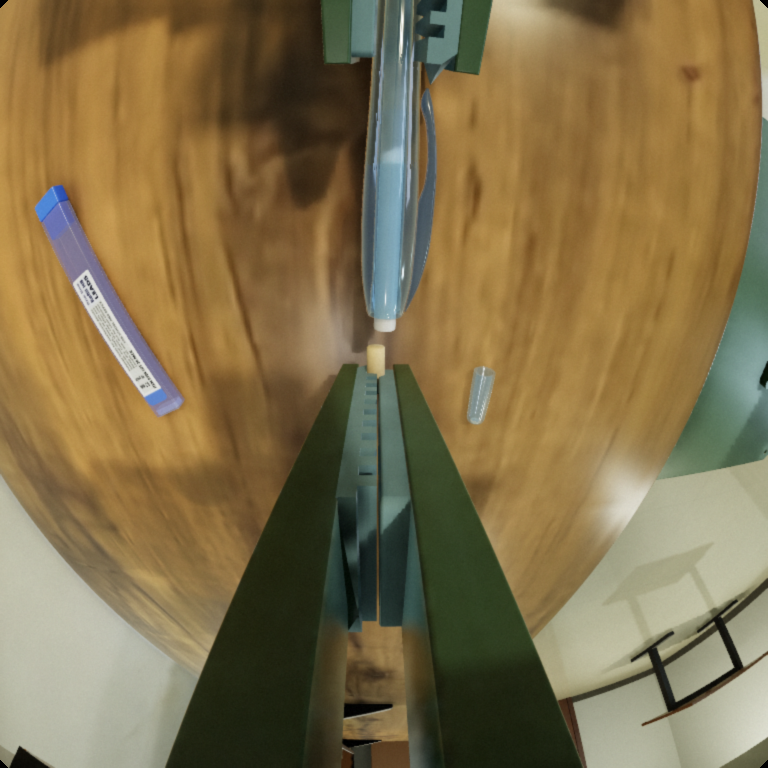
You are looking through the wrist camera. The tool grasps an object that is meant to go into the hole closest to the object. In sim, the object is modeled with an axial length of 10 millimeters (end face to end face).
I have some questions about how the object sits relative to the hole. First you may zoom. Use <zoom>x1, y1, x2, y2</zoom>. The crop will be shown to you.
<zoom>330, 300, 430, 400</zoom>
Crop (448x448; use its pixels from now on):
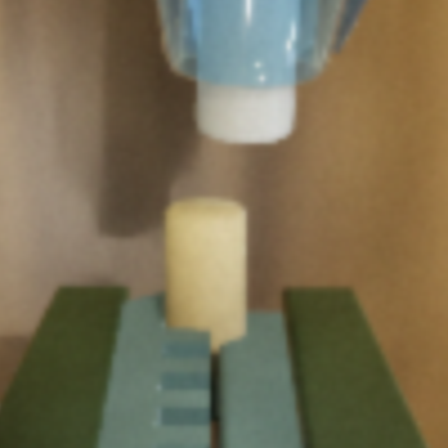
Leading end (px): (205, 206)
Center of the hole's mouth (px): (244, 128)
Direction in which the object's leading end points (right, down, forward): [0.01, -0.94, -0.34]
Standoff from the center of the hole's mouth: 2.9 mm
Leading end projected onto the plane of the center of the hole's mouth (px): (207, 142)

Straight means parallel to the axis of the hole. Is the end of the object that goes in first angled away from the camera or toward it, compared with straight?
away

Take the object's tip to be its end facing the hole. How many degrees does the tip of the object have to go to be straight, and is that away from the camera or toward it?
6.0°, toward the camera

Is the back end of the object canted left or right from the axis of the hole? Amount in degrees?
1.5° right

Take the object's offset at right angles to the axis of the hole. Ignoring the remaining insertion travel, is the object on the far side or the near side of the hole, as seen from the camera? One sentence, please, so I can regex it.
It is on the near side.

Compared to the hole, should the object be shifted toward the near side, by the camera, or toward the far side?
Toward the far side, 2.2 mm.
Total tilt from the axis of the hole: 6.2°
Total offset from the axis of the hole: 2.7 mm
